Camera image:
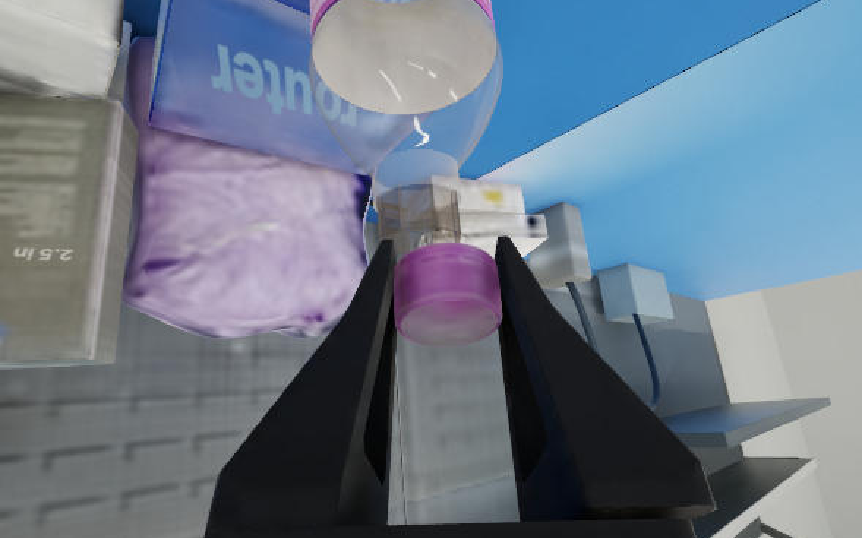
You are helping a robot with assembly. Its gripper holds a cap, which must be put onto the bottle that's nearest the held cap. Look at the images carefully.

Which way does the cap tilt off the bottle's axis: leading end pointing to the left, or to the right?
right

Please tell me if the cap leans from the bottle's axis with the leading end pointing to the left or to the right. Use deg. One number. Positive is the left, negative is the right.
-2

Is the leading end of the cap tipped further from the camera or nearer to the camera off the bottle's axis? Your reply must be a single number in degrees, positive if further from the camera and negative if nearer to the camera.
19

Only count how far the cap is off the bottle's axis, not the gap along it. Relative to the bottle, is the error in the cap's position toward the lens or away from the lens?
Away from the lens

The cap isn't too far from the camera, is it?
Yes, it is.
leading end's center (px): [445, 273]
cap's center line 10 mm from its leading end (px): [447, 303]
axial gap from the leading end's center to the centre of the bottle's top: 9.4 mm
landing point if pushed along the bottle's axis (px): [442, 243]
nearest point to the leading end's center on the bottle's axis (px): [423, 272]
